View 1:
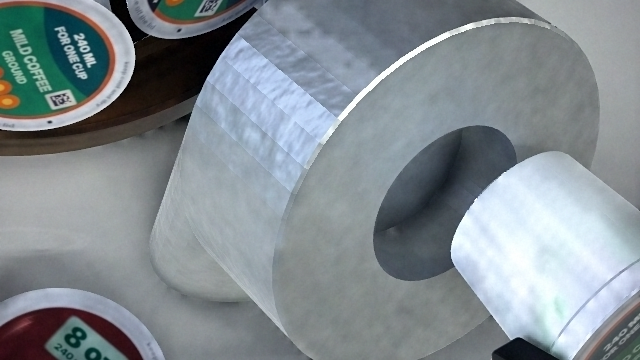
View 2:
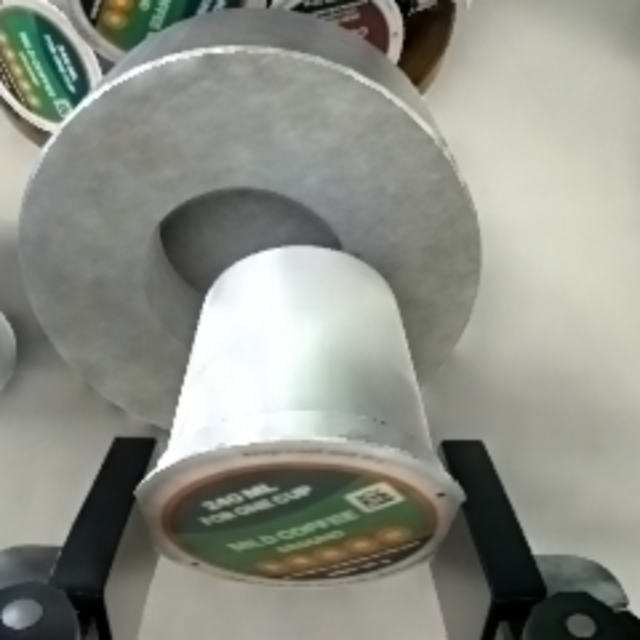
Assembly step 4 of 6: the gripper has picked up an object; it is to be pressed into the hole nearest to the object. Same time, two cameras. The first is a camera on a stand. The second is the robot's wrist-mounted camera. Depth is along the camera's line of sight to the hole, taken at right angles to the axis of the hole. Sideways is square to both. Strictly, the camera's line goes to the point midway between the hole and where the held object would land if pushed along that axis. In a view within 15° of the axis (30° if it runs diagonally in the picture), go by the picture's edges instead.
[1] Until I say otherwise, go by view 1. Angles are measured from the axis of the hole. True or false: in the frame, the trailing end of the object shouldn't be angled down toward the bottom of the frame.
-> True
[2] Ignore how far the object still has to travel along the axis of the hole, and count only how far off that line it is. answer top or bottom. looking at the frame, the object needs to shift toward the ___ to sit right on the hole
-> bottom
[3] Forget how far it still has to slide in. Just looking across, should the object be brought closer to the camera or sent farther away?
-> closer
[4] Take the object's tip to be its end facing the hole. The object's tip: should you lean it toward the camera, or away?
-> away
